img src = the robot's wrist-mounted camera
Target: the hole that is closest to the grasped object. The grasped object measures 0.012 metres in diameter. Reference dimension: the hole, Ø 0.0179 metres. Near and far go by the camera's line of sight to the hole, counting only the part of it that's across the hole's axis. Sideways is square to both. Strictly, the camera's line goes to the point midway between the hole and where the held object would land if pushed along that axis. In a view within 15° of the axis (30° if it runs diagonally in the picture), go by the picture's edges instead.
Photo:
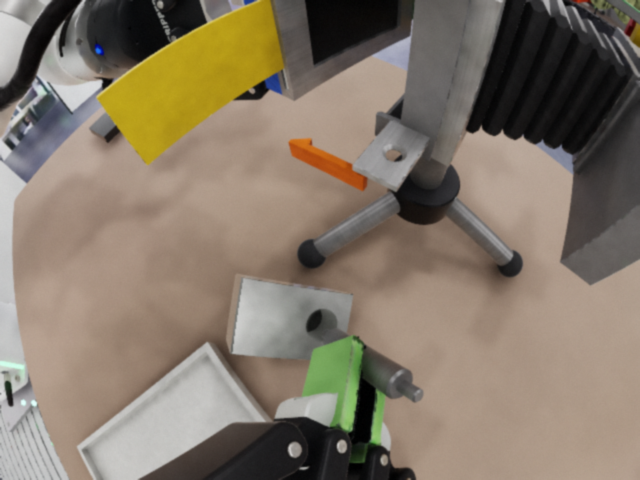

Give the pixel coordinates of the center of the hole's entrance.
(322, 325)
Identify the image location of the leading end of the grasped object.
(325, 333)
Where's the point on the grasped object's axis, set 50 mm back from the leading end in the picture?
(384, 374)
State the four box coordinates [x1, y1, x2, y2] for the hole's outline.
[306, 308, 337, 341]
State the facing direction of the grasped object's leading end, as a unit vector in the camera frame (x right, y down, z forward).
[-0.42, -0.04, 0.91]
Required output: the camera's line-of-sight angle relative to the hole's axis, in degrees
27°
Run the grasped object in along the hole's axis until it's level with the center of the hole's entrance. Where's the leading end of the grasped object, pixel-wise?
(321, 330)
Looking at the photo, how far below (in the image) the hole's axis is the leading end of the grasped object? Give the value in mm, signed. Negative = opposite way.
2.7
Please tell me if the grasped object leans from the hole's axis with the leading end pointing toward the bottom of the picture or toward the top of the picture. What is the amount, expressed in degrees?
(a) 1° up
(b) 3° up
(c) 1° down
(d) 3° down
b
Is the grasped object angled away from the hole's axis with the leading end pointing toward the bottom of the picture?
No
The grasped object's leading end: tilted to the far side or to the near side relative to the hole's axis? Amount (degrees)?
Near side, 4°
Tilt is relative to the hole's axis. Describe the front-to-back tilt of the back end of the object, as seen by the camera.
Leaning away from the camera
